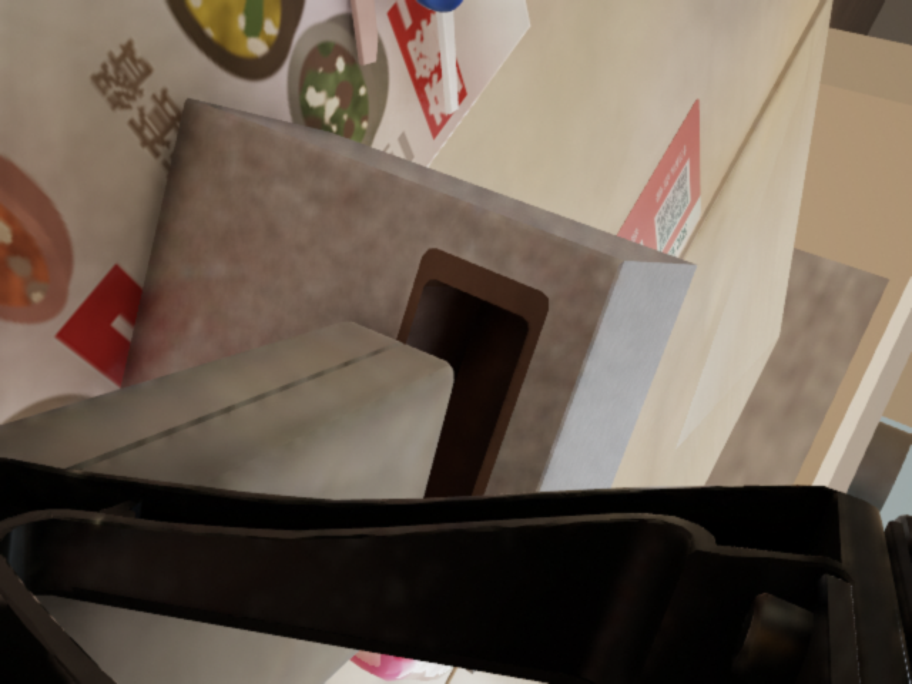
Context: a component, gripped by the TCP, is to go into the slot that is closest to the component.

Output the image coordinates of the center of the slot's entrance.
(433, 434)
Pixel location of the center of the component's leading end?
(375, 472)
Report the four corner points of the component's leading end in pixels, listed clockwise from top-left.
(354, 322), (461, 367), (395, 614), (302, 562)
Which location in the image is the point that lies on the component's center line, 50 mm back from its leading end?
(167, 605)
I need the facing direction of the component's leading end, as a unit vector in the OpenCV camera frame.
[0.44, -0.20, 0.88]
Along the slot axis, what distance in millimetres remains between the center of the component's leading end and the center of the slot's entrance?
12.5 mm
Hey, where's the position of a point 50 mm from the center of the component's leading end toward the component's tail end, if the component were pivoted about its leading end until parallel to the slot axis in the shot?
(148, 551)
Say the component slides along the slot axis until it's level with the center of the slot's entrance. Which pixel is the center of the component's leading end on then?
(413, 459)
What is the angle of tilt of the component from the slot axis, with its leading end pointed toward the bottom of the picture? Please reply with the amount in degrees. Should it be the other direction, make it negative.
-8
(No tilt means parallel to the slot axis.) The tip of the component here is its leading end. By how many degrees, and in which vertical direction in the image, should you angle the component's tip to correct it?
8° down
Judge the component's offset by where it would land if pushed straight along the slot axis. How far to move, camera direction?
5.9 mm toward the camera.
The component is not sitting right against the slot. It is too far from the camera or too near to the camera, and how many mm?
Too far from the camera, by 5.9 mm.
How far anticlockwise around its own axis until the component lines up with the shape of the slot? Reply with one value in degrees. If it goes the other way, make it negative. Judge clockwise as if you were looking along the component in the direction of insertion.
-1
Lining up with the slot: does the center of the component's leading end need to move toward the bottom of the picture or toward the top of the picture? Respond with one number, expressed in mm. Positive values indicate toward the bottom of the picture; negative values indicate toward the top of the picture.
-3.3
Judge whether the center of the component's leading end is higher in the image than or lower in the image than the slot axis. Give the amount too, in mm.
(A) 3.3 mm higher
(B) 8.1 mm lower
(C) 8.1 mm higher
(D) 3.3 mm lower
D
